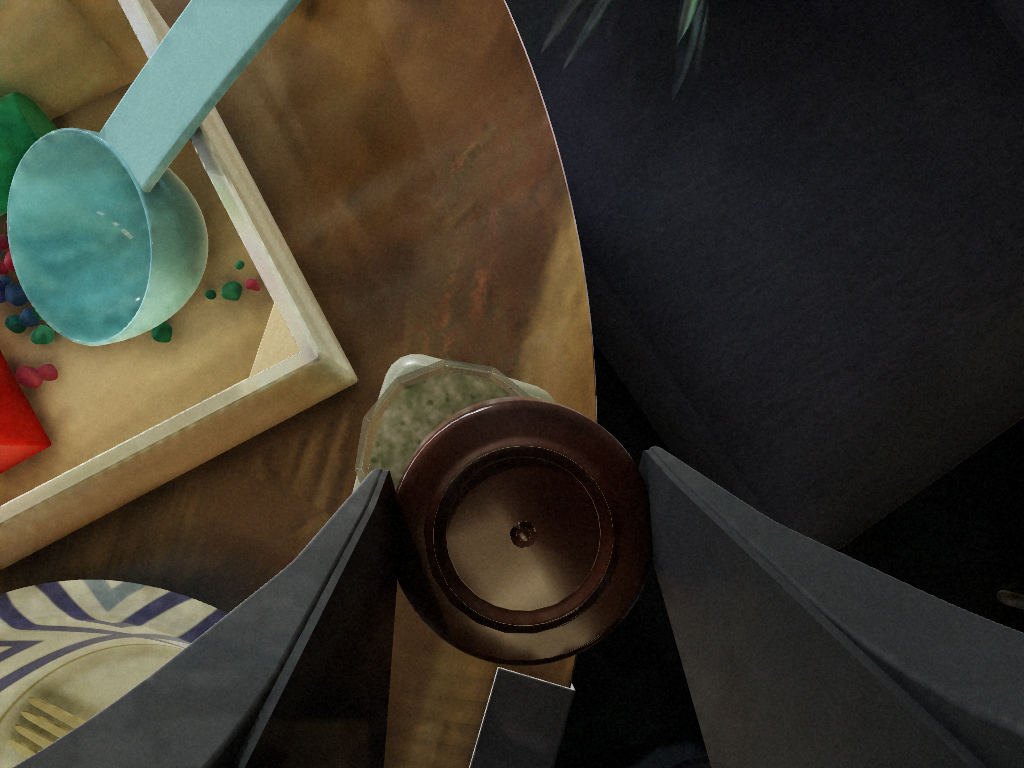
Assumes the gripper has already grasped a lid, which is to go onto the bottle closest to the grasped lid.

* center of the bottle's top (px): (454, 457)
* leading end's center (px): (518, 519)
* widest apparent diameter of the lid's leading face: 246 px
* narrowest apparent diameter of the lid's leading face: 244 px
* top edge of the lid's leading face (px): (519, 395)
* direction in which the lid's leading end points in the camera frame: [-0.05, -0.02, 1.00]
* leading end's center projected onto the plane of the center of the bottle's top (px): (514, 514)
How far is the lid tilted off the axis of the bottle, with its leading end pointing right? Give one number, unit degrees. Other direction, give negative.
0
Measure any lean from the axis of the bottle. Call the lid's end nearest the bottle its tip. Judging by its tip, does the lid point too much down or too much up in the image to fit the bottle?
up
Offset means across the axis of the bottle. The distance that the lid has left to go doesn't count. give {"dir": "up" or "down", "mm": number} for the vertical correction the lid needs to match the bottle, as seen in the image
{"dir": "up", "mm": 11.2}
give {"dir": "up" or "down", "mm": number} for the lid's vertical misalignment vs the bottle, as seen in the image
{"dir": "down", "mm": 11.2}
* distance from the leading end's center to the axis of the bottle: 16.4 mm
